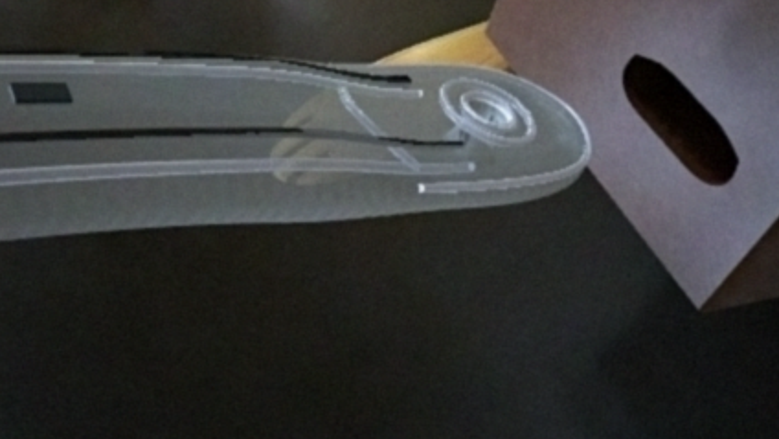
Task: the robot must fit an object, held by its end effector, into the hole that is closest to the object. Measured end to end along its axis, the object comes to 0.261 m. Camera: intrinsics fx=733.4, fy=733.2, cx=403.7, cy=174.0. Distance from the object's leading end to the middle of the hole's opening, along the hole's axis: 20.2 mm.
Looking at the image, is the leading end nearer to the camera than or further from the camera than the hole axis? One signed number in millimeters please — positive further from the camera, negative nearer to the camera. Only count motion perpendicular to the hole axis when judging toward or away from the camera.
-0.3
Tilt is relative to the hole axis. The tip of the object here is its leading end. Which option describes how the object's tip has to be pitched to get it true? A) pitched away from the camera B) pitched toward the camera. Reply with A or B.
B
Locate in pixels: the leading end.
(567, 121)
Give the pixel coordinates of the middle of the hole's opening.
(675, 116)
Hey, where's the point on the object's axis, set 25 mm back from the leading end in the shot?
(420, 131)
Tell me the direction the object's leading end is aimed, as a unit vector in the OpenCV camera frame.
[0.79, -0.08, 0.60]
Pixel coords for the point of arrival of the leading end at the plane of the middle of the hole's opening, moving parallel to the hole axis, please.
(677, 117)
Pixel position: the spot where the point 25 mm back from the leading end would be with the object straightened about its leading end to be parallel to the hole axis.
(399, 128)
